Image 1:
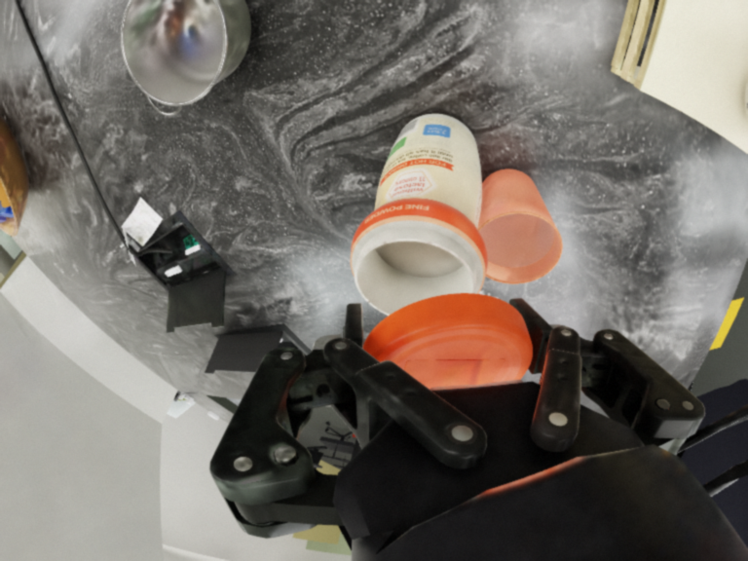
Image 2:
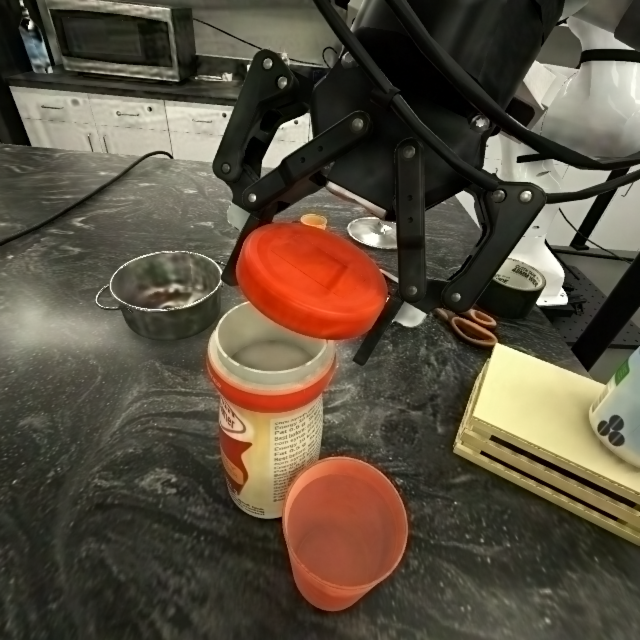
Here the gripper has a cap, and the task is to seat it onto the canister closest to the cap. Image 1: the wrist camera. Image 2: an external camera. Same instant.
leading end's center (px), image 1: (445, 352)
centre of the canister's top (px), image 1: (414, 286)
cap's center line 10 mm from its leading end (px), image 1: (449, 371)
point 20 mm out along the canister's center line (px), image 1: (408, 316)
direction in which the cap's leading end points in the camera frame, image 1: [-0.03, -0.67, 0.74]
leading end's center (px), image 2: (310, 285)
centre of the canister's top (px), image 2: (273, 331)
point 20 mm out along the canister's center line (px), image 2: (273, 303)
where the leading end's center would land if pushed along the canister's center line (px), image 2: (305, 341)
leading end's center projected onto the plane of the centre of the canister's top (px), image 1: (452, 289)
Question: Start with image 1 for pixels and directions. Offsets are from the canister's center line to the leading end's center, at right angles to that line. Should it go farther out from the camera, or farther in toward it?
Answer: Farther out from the camera, 1.8 mm.
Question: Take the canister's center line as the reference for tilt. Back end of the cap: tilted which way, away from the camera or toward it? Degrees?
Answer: Toward the camera, 5°
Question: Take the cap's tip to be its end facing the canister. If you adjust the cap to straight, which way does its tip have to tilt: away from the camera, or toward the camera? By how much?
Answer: Toward the camera, 5 degrees
